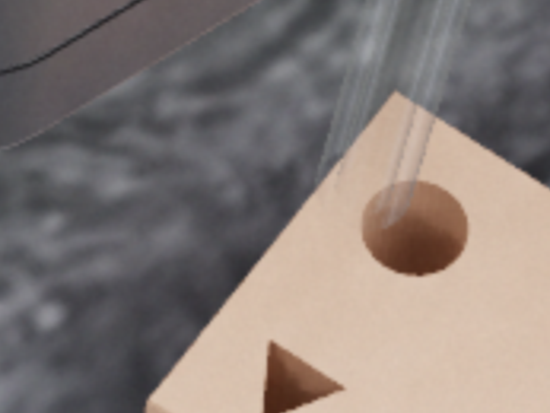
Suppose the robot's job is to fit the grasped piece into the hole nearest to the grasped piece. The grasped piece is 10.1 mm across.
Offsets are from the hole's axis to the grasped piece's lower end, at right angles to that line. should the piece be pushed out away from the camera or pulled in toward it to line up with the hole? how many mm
pulled in toward the camera, 2 mm
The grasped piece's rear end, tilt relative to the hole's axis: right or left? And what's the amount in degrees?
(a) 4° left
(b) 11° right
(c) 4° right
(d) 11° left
c
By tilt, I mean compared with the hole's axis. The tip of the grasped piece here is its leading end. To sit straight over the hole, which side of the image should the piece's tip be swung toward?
Right
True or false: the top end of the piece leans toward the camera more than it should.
False
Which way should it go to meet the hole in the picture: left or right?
Right
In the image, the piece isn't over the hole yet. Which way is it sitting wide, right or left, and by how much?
Left, 6 mm
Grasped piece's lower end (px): (362,190)
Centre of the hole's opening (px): (414,228)
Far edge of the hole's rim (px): (422,180)
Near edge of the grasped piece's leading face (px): (357,229)
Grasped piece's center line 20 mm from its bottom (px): (394,83)
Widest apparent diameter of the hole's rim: 108 px
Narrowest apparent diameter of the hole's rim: 95 px
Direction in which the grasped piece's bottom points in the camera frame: [-0.15, 0.54, 0.83]
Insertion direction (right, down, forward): [-0.06, 0.46, 0.88]
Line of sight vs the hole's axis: 28°
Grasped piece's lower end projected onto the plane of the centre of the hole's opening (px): (360,203)
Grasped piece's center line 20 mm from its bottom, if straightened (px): (376,98)
